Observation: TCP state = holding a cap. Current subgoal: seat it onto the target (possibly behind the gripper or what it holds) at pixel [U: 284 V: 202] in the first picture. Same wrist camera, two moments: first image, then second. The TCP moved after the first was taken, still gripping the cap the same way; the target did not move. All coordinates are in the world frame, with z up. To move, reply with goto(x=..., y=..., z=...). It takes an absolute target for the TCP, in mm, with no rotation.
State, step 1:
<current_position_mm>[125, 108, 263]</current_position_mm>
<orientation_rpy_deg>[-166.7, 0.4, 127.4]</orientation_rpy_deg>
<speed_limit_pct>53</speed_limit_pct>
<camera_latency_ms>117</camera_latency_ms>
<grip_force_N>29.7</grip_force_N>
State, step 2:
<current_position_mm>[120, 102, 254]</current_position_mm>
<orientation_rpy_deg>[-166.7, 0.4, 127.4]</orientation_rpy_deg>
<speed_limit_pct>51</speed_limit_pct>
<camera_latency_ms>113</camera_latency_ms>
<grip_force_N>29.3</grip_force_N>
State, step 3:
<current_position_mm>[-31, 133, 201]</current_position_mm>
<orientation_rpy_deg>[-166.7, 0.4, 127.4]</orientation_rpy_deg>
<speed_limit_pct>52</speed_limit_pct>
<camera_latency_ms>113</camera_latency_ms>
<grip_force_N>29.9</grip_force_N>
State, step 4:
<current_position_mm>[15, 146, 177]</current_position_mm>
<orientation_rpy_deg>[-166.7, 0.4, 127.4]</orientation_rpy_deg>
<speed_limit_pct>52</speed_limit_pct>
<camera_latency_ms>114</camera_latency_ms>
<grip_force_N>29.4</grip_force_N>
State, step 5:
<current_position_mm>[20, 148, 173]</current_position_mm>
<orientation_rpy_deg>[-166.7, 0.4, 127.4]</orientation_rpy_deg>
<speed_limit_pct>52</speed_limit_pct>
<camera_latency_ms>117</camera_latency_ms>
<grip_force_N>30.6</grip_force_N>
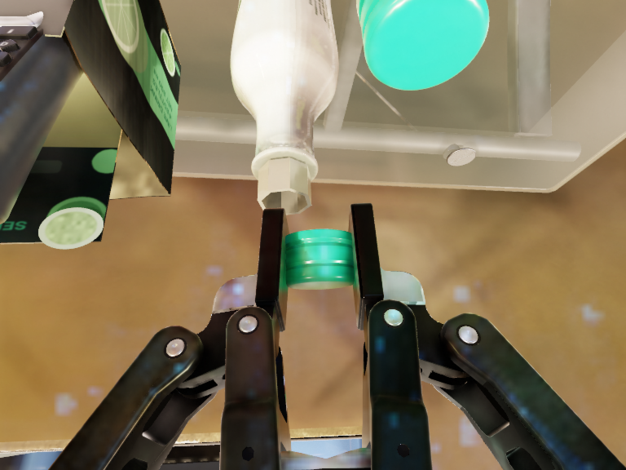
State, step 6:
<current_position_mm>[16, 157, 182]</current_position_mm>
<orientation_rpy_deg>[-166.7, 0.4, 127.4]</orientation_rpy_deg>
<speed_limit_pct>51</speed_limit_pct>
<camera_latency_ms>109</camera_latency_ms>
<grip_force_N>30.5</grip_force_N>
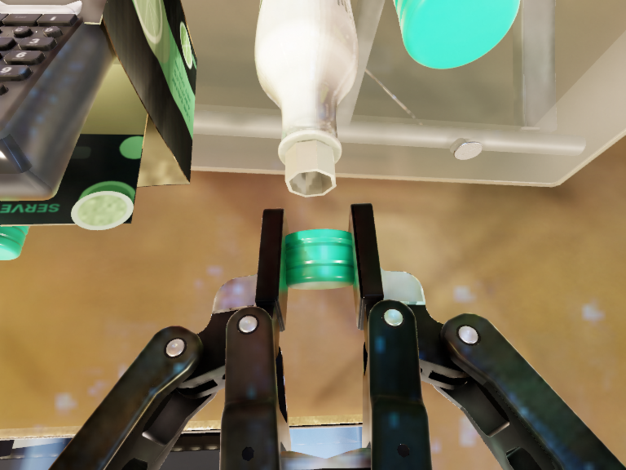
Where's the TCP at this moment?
[16, 157, 182]
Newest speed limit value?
51%
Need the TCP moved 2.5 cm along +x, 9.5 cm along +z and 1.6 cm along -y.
goto(x=41, y=141, z=277)
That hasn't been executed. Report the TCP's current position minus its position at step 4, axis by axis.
[1, 11, 5]
